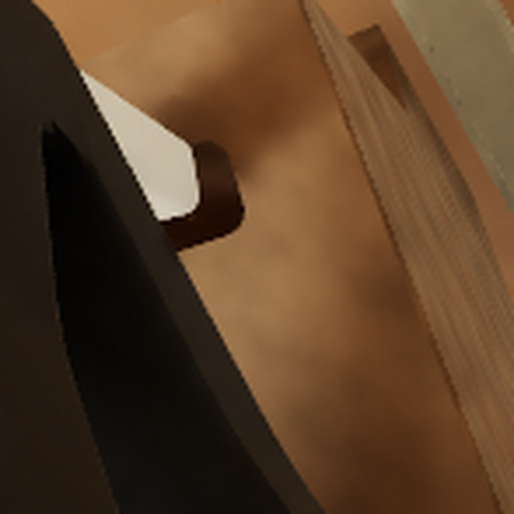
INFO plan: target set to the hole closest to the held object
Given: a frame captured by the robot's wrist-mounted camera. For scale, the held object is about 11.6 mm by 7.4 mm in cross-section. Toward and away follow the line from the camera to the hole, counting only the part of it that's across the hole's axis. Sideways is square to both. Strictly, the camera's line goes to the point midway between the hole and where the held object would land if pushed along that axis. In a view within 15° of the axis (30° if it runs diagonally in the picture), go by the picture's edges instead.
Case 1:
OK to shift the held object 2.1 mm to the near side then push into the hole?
Not yet. Roll the held object 6.4 degrees counterclockwise, as seen from its tail end. Then make that move, and slide it straight in.

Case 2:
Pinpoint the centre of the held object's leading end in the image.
(145, 190)

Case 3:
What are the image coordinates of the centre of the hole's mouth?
(169, 203)

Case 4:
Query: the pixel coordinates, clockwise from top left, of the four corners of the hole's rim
(97, 181), (221, 134), (251, 227), (118, 272)

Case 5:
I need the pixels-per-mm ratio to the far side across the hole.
9.6

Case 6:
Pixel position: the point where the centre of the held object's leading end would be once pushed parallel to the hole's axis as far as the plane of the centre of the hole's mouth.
(151, 194)
